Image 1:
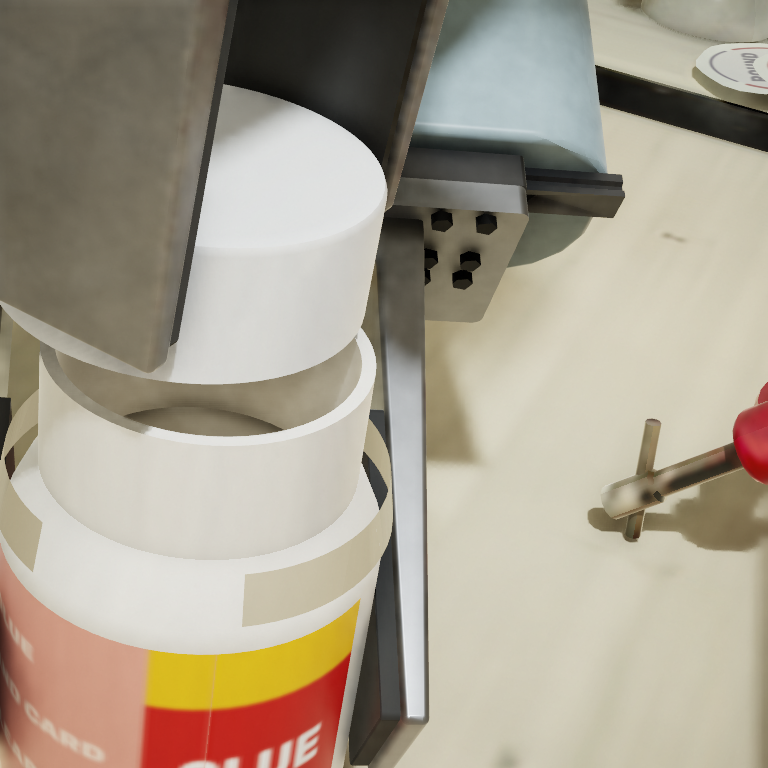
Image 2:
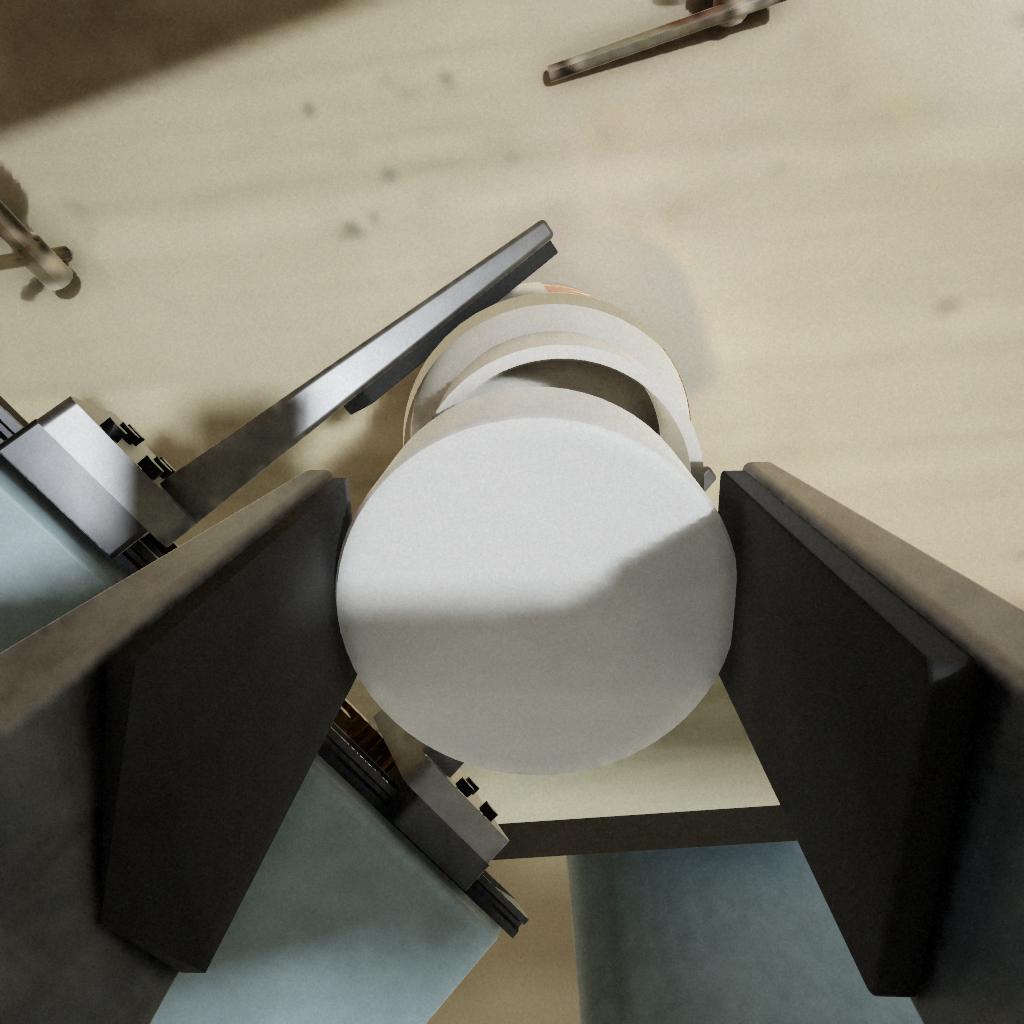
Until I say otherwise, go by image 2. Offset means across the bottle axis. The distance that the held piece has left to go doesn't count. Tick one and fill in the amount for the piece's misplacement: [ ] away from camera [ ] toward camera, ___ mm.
Away from camera, 7.8 mm
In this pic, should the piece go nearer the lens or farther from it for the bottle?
Nearer
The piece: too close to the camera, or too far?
Too far
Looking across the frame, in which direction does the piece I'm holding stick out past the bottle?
To the left.
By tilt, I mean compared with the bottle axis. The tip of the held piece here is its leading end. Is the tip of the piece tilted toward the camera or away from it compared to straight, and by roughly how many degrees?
Away from the camera, 1.7°
